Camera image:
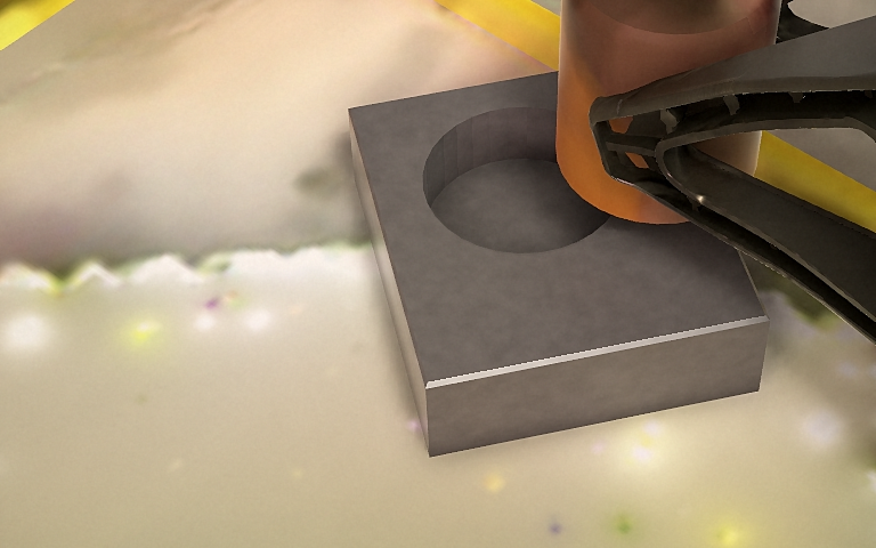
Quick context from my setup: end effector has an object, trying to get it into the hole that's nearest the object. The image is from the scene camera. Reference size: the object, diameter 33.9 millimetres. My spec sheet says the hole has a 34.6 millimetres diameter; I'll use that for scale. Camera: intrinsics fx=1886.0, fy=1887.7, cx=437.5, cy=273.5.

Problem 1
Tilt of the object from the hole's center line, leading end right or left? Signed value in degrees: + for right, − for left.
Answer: 0
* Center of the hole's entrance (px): (522, 177)
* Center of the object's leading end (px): (656, 150)
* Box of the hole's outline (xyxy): [422, 107, 622, 252]
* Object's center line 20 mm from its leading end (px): (664, 62)
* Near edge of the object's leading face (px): (655, 224)
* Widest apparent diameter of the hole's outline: 200 px
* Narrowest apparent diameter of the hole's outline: 145 px
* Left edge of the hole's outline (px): (422, 173)
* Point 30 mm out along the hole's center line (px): (523, 49)
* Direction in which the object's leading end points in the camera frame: [0.02, 0.66, 0.75]
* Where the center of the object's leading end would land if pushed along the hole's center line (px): (653, 180)
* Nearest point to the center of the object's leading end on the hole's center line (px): (523, 147)
